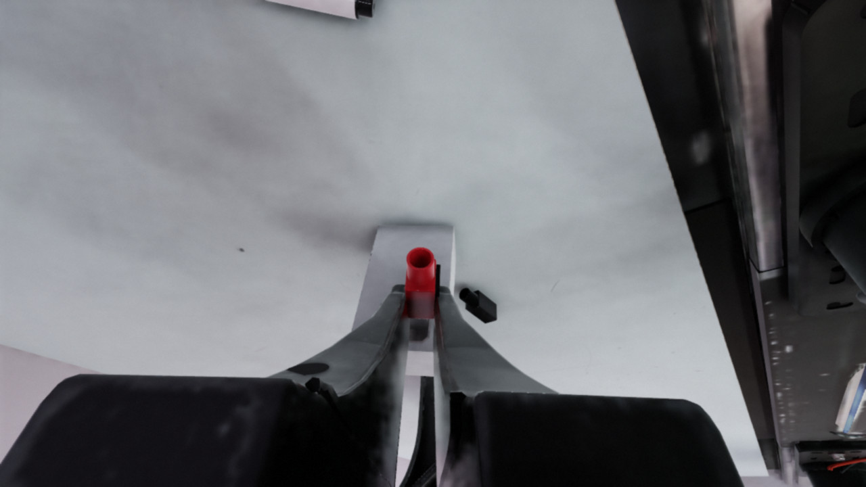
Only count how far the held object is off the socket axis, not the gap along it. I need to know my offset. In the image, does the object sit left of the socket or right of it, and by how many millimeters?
Right of it, 6 mm

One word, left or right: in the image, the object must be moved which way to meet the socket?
left

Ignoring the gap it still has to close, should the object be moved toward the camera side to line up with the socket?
No

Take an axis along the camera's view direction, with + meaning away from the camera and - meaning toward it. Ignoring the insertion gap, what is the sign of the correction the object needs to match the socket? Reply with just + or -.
+

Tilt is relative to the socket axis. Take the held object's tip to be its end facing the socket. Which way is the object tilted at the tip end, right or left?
Left

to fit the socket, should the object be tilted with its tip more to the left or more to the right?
right

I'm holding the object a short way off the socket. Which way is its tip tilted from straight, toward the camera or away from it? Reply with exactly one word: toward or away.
away

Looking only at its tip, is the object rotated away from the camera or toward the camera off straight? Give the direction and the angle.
Away from the camera, 5°
